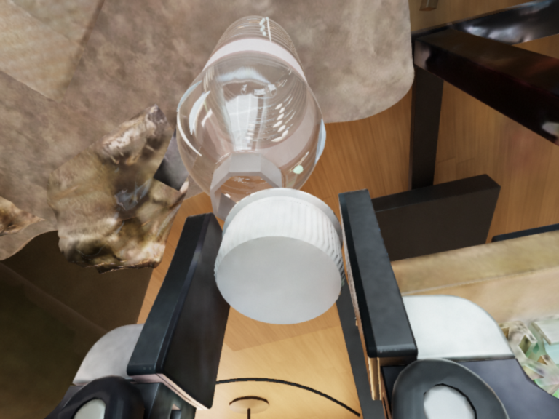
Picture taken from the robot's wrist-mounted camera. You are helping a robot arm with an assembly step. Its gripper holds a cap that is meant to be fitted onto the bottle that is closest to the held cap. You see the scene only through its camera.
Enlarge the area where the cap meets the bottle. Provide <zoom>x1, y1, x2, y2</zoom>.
<zoom>190, 120, 430, 360</zoom>
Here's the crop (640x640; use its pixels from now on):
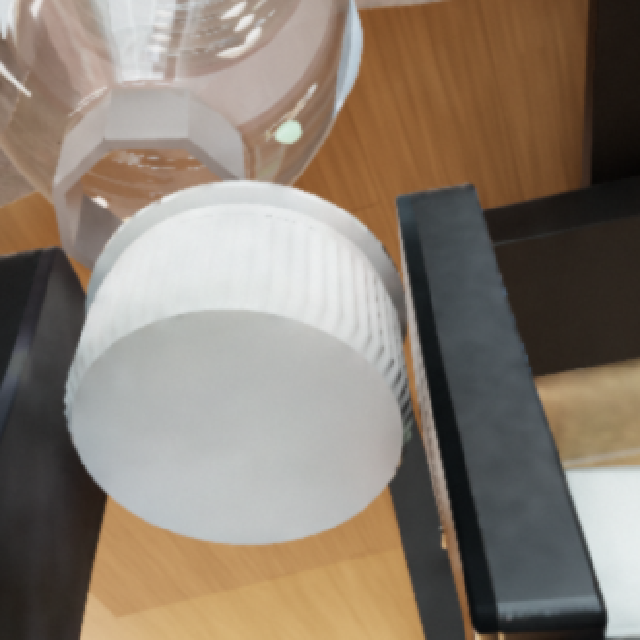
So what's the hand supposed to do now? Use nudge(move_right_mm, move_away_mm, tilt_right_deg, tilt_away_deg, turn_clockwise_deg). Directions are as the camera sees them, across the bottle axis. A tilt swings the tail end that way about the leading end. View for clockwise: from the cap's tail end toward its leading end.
nudge(-10.1, 4.8, 6, 5, 0)
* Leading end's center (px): [246, 318]
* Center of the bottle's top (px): [152, 219]
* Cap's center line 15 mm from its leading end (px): [236, 434]
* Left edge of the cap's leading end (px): [89, 308]
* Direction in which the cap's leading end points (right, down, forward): [0.06, -0.55, 0.84]
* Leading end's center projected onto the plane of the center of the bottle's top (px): [236, 187]
